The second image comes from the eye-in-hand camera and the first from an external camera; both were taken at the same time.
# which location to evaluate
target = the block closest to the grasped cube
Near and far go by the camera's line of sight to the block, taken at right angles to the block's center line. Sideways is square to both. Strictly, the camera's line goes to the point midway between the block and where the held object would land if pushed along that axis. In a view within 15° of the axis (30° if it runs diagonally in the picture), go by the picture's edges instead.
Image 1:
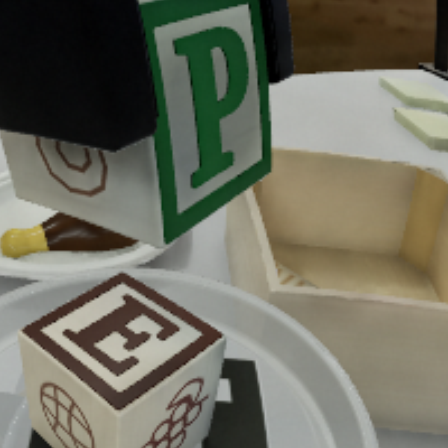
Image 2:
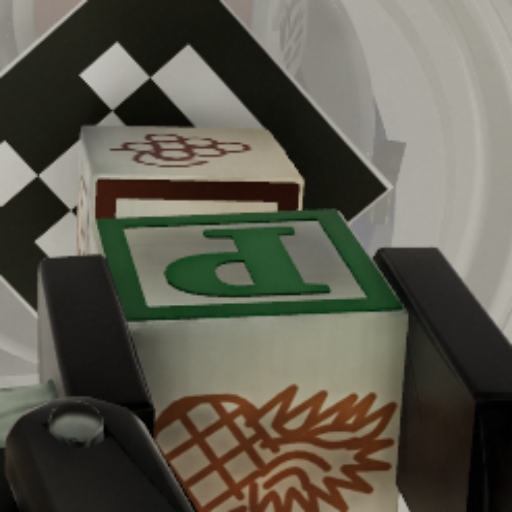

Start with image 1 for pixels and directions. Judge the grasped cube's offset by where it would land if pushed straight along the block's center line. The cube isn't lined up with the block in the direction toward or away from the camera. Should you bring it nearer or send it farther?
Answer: Farther
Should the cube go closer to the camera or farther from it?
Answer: Farther
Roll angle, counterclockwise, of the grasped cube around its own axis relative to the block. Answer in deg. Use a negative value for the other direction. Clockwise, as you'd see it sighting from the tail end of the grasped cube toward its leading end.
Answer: 3
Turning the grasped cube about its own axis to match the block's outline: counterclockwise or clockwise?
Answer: clockwise
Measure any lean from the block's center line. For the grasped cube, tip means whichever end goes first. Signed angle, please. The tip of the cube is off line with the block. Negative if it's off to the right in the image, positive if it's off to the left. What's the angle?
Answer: -4°
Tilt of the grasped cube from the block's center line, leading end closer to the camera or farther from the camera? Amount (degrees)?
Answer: closer, 1°
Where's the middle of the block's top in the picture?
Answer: (122, 330)
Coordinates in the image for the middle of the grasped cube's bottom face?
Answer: (145, 182)
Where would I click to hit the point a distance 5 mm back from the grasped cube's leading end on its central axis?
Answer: (141, 152)
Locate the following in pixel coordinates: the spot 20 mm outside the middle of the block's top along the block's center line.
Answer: (119, 238)
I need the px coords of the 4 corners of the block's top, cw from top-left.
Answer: (14, 328), (122, 267), (230, 334), (118, 415)
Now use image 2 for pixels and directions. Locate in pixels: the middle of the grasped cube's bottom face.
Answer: (213, 325)
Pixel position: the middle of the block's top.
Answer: (192, 277)
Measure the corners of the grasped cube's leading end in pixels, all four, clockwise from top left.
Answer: (89, 216), (340, 206), (330, 428), (92, 438)
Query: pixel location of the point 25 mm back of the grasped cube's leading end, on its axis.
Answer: (252, 425)
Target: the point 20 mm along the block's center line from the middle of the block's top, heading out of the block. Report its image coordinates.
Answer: (211, 328)
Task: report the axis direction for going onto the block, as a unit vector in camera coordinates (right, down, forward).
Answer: [0.01, -0.28, 0.96]
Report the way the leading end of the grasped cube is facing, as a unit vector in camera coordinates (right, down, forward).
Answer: [-0.02, -0.34, 0.94]
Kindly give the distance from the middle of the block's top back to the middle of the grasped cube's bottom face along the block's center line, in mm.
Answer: 31.2 mm
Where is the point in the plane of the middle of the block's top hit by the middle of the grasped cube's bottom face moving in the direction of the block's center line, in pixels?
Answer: (183, 244)
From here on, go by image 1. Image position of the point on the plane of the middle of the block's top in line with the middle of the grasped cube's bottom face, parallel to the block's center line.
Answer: (145, 339)
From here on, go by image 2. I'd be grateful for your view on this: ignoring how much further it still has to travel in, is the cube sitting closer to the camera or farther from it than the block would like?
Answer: closer
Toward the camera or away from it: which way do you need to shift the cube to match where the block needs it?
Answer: Away
